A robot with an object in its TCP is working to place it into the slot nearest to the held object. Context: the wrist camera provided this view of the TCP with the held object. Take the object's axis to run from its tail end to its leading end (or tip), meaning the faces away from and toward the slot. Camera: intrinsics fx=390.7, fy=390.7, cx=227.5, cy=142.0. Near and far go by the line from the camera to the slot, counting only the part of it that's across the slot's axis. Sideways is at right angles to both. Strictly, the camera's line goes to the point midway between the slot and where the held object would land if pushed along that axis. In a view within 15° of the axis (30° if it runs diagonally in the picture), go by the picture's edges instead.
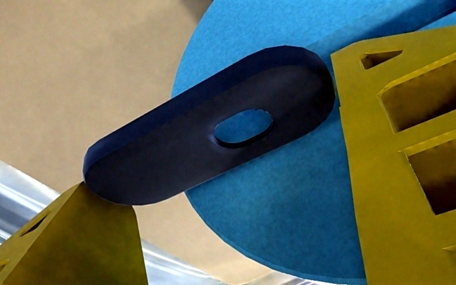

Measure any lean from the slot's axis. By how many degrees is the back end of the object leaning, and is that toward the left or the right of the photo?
4°, toward the right.
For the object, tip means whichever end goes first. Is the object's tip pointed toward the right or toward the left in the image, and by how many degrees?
Toward the left, 4°
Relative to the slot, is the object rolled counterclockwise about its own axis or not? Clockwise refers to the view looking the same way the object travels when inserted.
yes
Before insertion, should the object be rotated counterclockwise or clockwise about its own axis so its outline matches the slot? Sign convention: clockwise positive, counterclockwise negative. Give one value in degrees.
2
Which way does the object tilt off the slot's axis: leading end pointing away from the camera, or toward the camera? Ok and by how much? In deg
toward, 4°
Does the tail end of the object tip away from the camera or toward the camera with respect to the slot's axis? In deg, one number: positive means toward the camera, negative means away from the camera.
-4
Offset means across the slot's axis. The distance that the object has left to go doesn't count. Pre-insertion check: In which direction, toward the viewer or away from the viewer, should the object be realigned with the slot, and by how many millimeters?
Away from the viewer, 11.3 mm
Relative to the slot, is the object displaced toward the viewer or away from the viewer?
Toward the viewer
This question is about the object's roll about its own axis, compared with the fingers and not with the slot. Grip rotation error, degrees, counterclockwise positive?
+2°
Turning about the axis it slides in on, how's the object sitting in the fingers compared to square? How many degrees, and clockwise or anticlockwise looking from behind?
2 degrees anticlockwise
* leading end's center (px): [230, 163]
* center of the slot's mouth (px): [341, 47]
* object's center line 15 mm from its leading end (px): [185, 126]
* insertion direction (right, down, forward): [0.53, 0.39, 0.75]
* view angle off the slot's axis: 41°
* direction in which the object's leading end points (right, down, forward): [0.51, 0.47, 0.72]
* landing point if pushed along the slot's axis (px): [253, 179]
